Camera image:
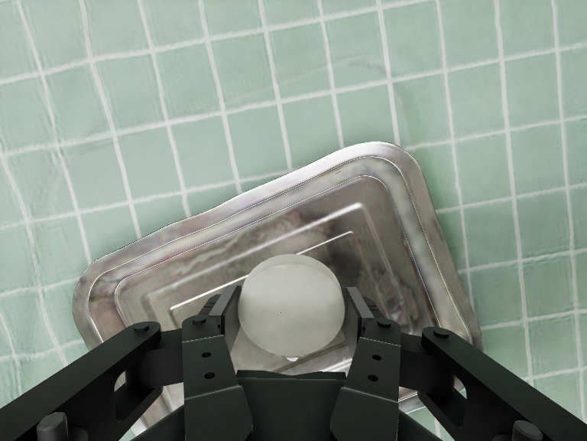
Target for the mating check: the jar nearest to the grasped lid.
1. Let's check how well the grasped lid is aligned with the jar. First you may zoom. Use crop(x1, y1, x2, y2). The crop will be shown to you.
crop(140, 180, 390, 430)
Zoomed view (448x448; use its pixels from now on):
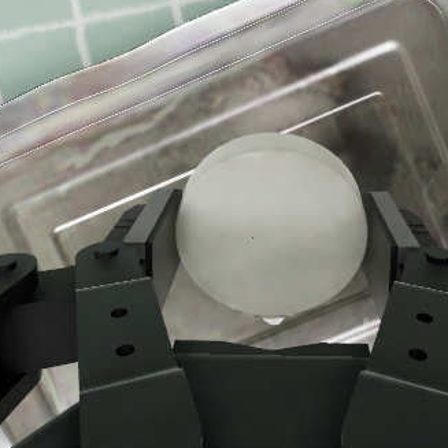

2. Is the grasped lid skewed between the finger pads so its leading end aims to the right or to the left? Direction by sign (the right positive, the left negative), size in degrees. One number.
0

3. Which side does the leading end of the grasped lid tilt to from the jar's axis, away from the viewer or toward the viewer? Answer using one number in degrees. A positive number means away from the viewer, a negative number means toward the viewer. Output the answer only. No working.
-11

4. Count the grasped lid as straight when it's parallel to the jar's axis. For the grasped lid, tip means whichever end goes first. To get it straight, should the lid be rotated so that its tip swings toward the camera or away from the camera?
Away from the camera

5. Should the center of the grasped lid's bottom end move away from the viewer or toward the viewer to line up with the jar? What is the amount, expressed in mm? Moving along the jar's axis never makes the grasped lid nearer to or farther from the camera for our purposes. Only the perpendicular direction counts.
18 mm away

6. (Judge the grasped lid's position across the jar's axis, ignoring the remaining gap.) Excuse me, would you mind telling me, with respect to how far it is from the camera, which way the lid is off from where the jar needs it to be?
Too near the camera
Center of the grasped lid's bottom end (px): (271, 214)
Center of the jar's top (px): (270, 252)
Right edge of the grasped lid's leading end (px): (362, 214)
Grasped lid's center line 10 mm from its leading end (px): (271, 235)
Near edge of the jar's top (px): (268, 183)
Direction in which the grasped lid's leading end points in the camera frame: [0.00, -0.30, 0.95]
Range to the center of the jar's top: 17.9 cm
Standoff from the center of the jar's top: 13 mm
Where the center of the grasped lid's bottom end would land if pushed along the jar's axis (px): (271, 198)
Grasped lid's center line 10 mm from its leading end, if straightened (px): (272, 228)
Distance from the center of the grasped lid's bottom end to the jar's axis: 18 mm
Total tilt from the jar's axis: 11°
